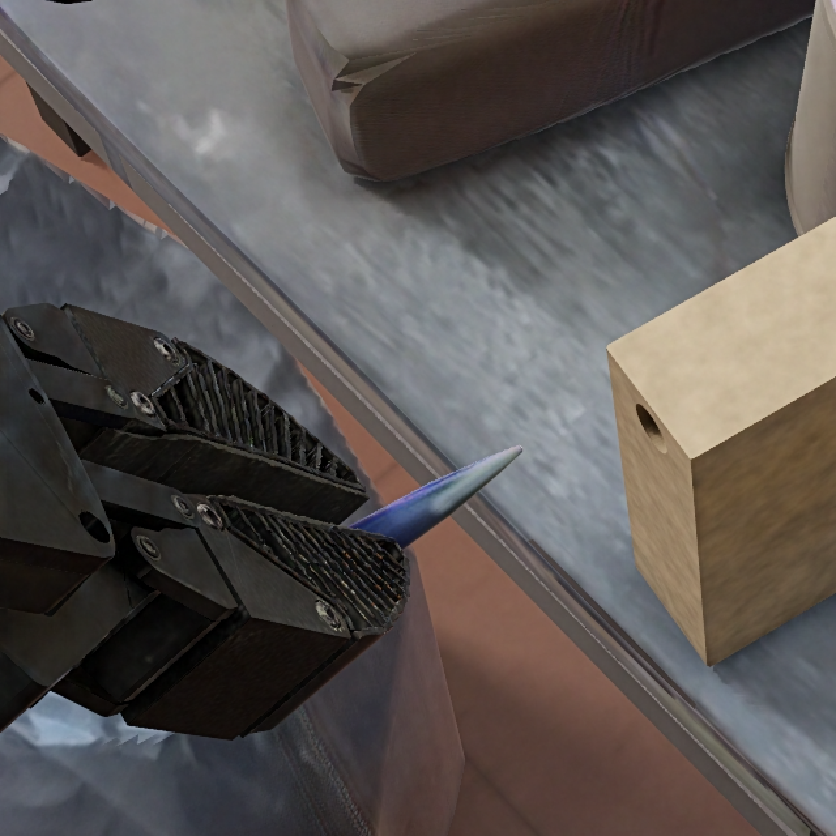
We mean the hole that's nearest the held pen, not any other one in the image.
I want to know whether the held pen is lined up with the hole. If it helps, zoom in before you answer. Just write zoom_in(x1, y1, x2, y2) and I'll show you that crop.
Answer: zoom_in(436, 200, 836, 600)
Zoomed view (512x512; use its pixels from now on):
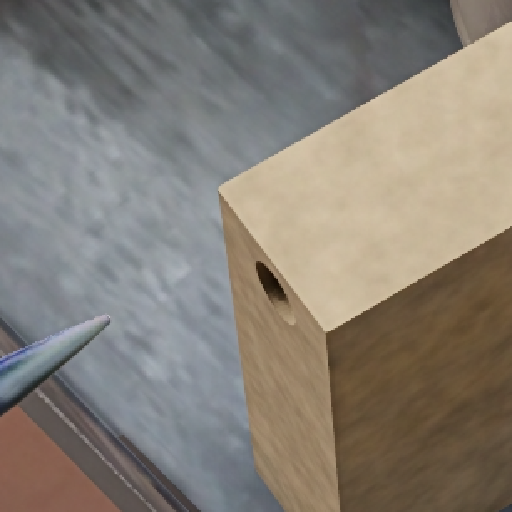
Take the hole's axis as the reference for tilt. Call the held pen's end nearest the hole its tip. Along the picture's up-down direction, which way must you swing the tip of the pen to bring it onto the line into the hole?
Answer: Downward
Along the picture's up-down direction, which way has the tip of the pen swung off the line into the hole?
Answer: Upward
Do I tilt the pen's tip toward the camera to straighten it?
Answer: No.
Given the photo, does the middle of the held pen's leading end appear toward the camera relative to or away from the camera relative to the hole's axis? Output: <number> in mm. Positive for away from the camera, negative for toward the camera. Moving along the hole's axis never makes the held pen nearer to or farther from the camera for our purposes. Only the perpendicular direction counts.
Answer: 5
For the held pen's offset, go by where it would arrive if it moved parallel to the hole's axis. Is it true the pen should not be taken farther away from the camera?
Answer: Yes
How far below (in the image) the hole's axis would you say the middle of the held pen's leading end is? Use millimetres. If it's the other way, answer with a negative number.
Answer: -9
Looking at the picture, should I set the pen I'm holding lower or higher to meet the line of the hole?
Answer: lower
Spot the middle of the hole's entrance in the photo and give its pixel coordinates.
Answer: (275, 293)
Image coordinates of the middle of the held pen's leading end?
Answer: (109, 317)
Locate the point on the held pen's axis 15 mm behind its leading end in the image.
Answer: (18, 374)
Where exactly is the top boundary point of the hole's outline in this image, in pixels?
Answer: (257, 261)
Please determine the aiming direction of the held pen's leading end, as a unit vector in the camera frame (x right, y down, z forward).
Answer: [0.85, -0.53, 0.06]
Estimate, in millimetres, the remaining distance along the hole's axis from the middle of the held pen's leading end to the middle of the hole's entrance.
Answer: 21 mm
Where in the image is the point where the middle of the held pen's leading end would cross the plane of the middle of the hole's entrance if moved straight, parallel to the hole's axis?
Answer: (237, 244)
